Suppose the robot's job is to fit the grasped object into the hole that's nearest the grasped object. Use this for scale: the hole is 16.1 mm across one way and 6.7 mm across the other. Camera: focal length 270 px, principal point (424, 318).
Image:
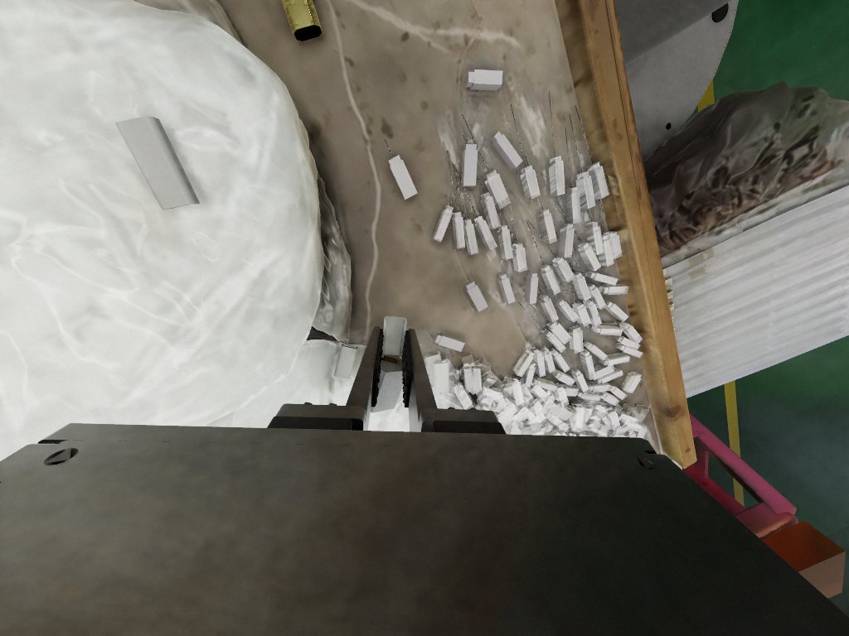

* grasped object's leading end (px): (391, 355)
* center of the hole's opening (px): (386, 358)
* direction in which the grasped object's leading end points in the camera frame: [-0.15, 0.81, 0.57]
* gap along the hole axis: 4.7 mm
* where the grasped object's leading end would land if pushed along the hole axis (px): (389, 361)
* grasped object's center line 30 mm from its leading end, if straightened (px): (405, 317)
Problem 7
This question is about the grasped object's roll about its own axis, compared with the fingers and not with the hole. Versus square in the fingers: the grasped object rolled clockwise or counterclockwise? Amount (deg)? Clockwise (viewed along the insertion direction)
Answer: 0°
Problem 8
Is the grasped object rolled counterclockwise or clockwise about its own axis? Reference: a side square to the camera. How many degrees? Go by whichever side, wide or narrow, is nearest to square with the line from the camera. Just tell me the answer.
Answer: counterclockwise, 2°
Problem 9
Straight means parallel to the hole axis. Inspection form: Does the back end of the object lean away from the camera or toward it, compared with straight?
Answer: The back end leans 17° toward the camera.
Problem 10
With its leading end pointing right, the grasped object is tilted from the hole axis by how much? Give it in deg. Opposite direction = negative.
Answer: 10
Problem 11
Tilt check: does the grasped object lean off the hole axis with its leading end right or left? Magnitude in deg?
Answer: right, 10°
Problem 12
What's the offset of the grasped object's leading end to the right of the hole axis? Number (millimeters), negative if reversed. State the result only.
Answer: 2.9
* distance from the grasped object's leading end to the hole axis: 3.6 mm
